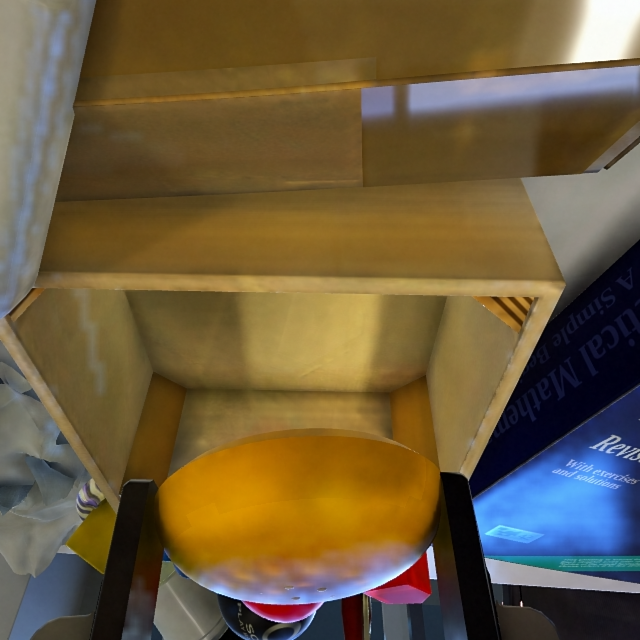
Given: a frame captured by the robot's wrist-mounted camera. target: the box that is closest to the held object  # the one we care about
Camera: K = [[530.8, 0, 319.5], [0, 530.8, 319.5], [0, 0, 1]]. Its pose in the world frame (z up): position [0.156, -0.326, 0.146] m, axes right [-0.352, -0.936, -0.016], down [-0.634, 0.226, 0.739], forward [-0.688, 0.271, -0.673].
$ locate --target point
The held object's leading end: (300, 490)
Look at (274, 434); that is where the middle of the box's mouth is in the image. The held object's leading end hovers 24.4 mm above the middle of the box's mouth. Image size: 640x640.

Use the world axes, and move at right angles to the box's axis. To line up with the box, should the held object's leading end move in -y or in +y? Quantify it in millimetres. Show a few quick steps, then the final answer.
Move right ≈ -8.2 mm, along [-0.42, -0.91, 0.00]
Move away from the camera ≈ 15.5 mm, along [-0.91, 0.42, 0.00]
y: -8.2 × -0.91 + 15.5 × 0.42 = 14.0 mm
So: +y, 14.0 mm

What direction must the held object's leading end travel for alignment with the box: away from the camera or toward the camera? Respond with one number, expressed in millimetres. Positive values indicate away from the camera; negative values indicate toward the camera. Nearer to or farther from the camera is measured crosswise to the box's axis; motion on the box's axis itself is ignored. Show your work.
Leading end at (300, 490), box at (274, 434)
Gap along the axis ≈ 24.4 mm
Pushed straight in, it lands at (304, 408)
Its miss has a component of 27.8 px toward the camera
Scale that way ≈ 1.79 px/mm
Offset = 27.8 / 1.79 = 15.5 mm
So: 15.5

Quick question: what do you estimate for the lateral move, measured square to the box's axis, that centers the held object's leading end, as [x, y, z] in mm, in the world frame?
[-10.6, 14.0, 0.0]

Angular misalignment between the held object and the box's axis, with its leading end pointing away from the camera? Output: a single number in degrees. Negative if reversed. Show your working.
If it were straight, the held object would be seen about 66° from end-on
It's seen about 67° from end-on
Its tail end leans 67 - 66 = 1° away from the camera, so its leading end points toward the camera
So: -1

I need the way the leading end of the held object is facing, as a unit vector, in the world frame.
[0.06, 0.08, -1.00]

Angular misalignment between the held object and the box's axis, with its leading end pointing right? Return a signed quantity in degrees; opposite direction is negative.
-5
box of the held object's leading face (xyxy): [166, 424, 429, 536]
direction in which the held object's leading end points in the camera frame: [-0.08, -0.76, 0.65]
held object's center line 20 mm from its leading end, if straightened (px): (297, 573)
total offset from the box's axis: 17.5 mm
